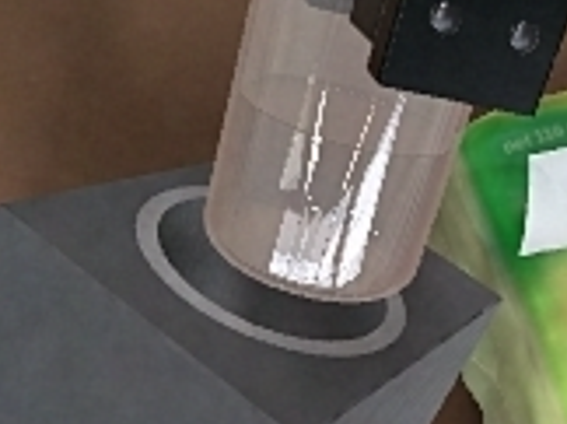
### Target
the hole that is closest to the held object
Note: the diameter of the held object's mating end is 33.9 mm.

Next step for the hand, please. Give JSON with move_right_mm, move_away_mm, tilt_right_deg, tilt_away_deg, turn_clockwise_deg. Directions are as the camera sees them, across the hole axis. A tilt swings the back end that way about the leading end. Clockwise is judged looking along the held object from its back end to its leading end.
{"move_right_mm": -3.9, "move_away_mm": 0.3, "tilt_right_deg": 8, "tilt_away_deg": -2, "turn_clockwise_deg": 0}
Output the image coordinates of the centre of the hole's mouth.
(276, 263)
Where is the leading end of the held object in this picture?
(307, 255)
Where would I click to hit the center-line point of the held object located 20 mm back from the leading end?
(340, 136)
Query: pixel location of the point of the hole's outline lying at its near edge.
(248, 322)
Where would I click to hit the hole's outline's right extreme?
(387, 313)
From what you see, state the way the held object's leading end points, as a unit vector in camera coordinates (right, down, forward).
[-0.28, 0.87, 0.41]
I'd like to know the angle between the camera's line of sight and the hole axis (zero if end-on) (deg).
62
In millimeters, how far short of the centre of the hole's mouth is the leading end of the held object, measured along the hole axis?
3.6 mm
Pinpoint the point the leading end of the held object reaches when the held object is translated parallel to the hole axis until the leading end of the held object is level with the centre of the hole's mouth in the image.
(299, 274)
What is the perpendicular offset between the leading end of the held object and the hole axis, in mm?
3.9
